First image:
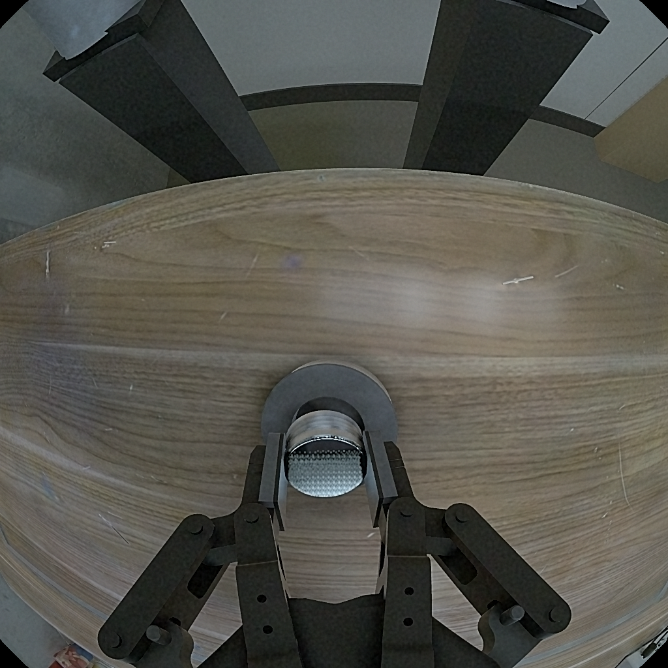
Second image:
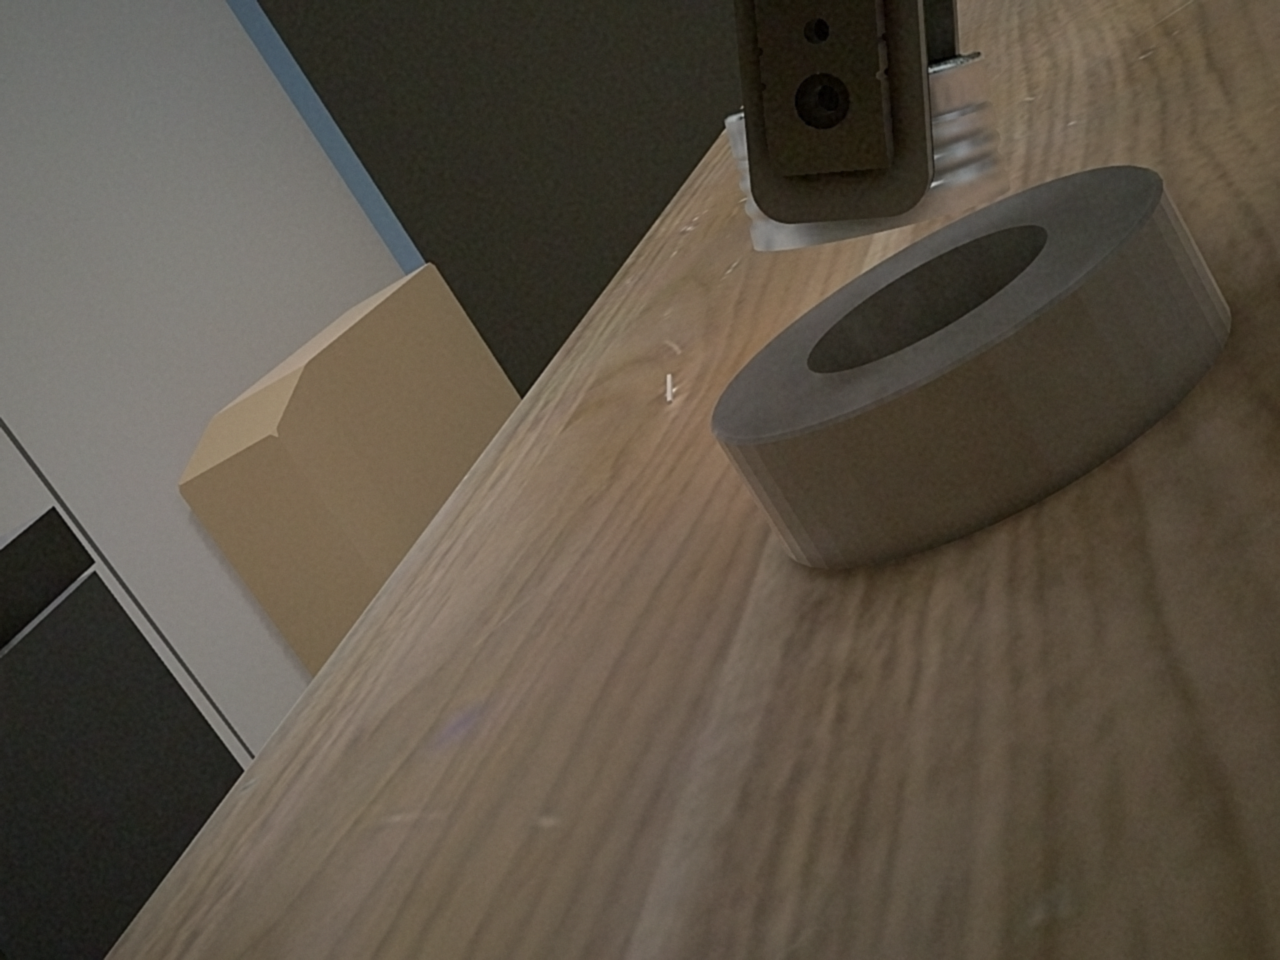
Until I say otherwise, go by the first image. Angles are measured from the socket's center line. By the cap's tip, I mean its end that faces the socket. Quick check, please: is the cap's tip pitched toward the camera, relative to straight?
Yes
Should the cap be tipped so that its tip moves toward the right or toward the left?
Its tip should move toward the right.
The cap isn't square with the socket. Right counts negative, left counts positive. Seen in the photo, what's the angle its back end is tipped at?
-12.7°
